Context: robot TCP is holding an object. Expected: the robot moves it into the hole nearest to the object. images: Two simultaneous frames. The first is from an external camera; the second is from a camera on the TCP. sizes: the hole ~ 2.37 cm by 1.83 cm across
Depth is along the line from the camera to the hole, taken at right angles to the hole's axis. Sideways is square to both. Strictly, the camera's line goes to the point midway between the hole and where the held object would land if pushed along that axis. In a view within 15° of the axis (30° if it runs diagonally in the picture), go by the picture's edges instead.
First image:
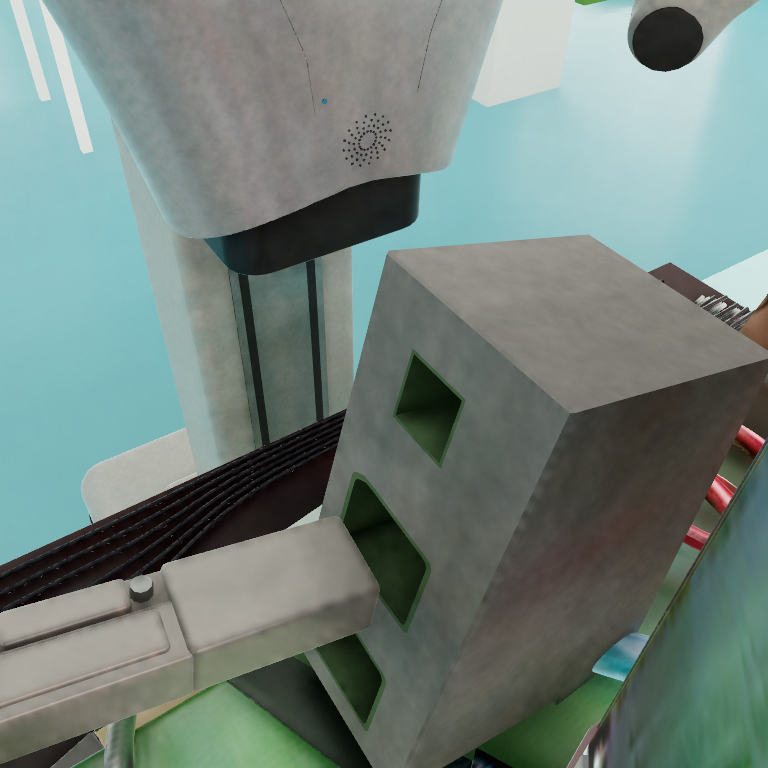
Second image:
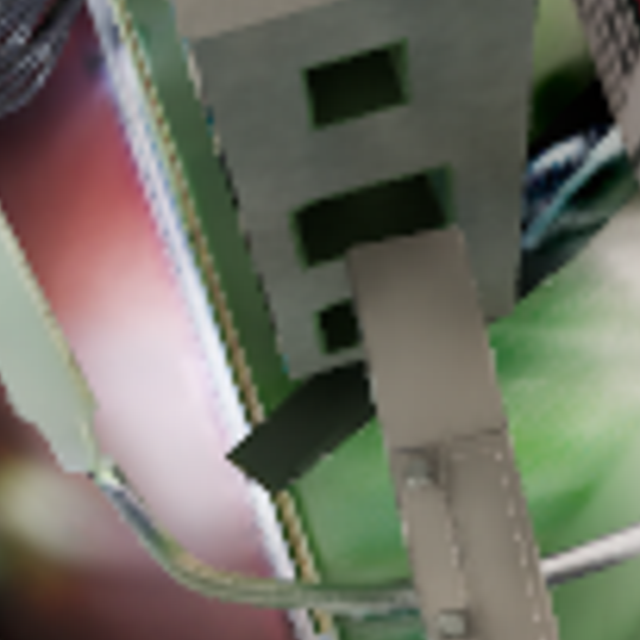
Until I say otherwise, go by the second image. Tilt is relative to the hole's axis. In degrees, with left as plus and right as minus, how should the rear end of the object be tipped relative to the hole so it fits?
-6°

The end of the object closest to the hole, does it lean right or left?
It leans right.

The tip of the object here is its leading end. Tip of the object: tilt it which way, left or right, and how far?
6° to the left

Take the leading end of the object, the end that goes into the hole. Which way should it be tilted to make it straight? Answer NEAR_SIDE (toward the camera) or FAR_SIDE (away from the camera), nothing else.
FAR_SIDE

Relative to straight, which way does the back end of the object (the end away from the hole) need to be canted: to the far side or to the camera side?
Camera side

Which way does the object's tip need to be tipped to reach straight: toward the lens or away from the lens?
Away from the lens, by 4°.

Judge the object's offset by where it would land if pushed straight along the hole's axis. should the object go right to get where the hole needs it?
no
